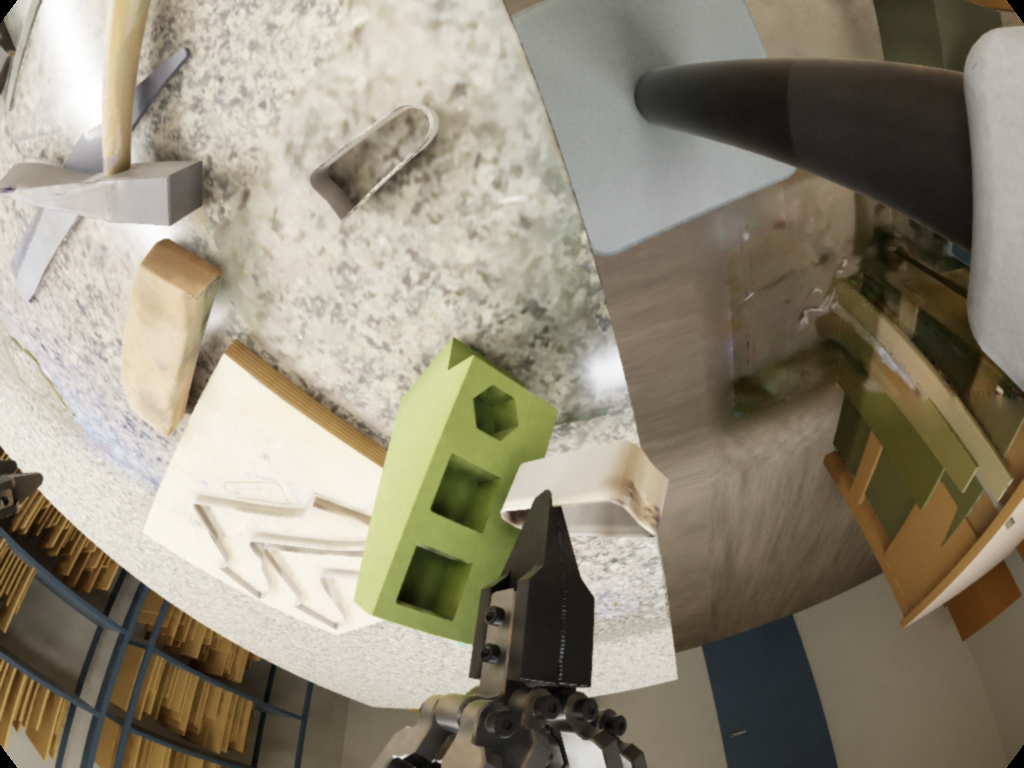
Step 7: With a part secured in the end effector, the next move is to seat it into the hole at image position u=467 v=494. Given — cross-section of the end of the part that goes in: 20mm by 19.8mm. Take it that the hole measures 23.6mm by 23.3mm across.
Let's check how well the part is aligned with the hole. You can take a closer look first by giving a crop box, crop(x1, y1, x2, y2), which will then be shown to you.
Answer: crop(330, 300, 690, 660)
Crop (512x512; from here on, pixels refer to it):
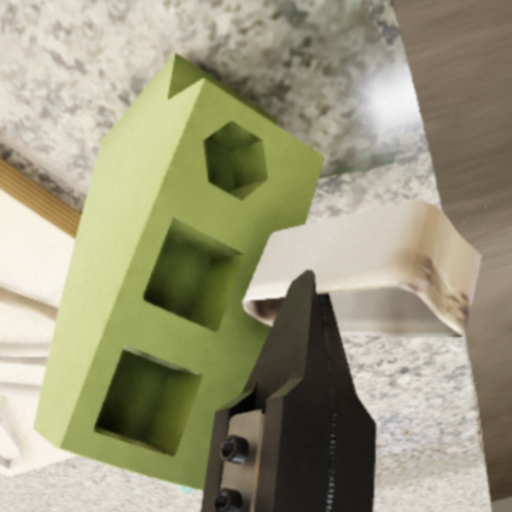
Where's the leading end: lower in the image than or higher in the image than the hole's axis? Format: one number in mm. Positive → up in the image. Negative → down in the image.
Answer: -3
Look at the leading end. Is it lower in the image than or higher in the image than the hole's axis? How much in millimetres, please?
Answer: 3 mm lower
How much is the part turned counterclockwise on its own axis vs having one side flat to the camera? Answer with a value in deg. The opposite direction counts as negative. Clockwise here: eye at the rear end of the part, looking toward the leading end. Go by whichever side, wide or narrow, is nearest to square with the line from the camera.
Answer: -32
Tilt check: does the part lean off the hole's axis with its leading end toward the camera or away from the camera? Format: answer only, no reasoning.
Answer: Toward
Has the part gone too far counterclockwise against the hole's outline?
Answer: No
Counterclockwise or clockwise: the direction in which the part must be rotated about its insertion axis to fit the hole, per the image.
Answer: counterclockwise
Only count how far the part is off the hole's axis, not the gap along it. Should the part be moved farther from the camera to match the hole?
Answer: No
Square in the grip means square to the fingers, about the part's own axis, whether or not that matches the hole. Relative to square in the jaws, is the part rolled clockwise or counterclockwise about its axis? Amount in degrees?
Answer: 7° clockwise
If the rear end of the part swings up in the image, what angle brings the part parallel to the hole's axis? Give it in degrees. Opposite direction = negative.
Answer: 0
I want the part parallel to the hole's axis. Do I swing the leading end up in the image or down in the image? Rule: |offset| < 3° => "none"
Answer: none
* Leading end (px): (264, 283)
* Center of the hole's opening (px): (195, 275)
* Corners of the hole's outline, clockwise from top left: (173, 217), (243, 253), (217, 332), (141, 299)
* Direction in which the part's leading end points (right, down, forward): [-0.66, 0.23, 0.72]
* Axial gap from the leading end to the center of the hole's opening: 9 mm
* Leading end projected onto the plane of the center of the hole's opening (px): (245, 284)
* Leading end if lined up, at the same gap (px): (212, 274)
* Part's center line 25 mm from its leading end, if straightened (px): (326, 279)
